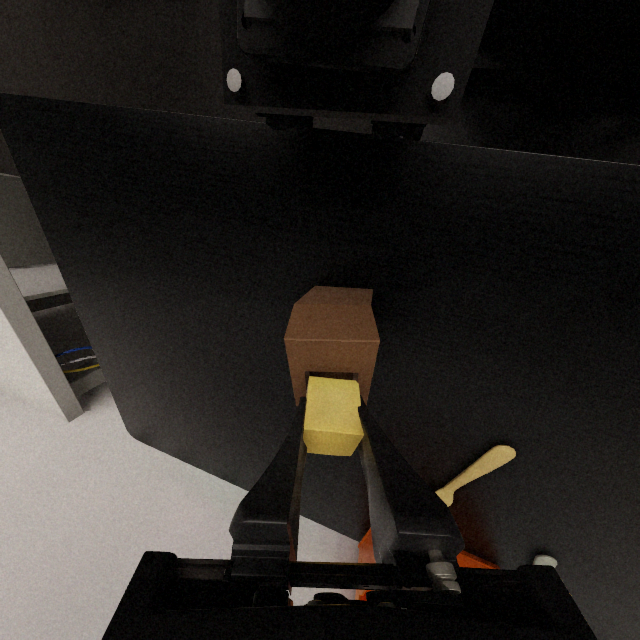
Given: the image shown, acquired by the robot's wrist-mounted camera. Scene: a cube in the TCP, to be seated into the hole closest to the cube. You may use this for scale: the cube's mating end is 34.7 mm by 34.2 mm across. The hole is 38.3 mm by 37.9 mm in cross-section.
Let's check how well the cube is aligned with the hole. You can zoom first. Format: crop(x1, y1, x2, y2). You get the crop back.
crop(260, 340, 400, 480)
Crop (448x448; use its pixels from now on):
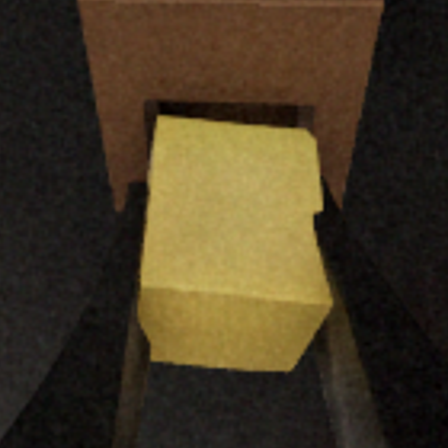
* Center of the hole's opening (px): (227, 153)
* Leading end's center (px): (224, 165)
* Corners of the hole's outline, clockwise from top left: (140, 99), (316, 105), (302, 200), (151, 194)
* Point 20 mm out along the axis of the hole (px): (225, 235)
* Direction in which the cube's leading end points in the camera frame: [0.03, -0.62, 0.79]
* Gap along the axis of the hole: 4 mm
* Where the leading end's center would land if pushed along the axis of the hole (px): (224, 148)
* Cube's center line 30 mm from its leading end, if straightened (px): (221, 304)
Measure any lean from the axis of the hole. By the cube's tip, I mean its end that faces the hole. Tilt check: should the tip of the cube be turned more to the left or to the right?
right
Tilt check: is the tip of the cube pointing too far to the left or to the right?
left
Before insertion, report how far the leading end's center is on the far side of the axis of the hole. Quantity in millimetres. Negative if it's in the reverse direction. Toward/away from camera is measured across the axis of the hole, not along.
-2
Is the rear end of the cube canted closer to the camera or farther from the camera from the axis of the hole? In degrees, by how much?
Farther, 1°
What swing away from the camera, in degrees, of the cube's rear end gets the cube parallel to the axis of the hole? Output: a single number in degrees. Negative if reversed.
-1
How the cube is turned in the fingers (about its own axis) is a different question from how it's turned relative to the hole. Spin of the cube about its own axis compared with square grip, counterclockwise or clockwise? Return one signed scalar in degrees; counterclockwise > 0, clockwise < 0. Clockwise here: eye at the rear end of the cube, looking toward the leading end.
-7
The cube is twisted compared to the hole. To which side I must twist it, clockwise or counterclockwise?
Counterclockwise
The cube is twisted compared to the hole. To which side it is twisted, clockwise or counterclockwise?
Clockwise
